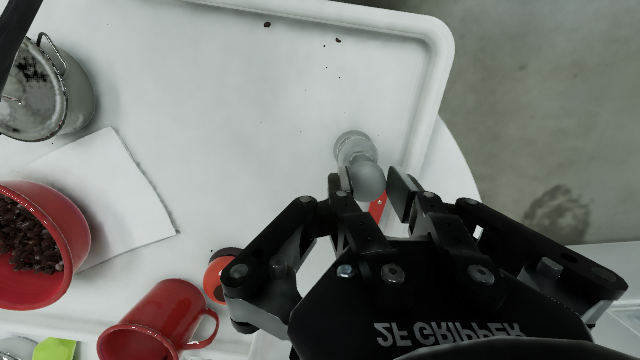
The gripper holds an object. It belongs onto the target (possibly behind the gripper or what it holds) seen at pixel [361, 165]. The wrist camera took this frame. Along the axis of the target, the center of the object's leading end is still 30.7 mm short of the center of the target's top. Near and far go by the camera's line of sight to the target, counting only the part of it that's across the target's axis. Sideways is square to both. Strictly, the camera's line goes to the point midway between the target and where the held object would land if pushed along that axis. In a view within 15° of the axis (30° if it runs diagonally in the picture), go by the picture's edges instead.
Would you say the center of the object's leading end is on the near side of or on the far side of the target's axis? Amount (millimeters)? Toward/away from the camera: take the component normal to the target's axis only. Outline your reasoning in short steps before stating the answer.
Leading end at [364, 180], target at [361, 165]
Gap along the axis ≈ 30.7 mm
Pushed straight on, it lands at [359, 169]
Its miss has a component of 2.7 px to the far side
Scale that way ≈ 1.14 px/mm
Offset = 2.7 / 1.14 = 2.4 mm
Final answer: Far side, 2.4 mm

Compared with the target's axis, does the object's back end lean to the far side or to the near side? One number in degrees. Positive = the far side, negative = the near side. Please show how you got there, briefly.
Leading end at [364, 180]
10 mm back along its center line: [367, 186]
If it were straight, that would be at [366, 185]
The difference has a component of 1.4 px to the far side
At about 1.37 px/mm, that's 1.4 / 1.37 = 1.0 mm
Its back end leans asin(1.0 / 10) = 6° that way, so its leading end points to the near side
Final answer: 6
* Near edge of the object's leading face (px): [356, 163]
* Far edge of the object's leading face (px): [372, 197]
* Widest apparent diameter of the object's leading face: 42 px
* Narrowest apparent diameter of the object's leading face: 37 px
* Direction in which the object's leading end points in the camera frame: [-0.02, -0.39, 0.92]
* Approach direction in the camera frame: [0.04, -0.31, 0.95]
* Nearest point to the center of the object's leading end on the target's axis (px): [366, 176]
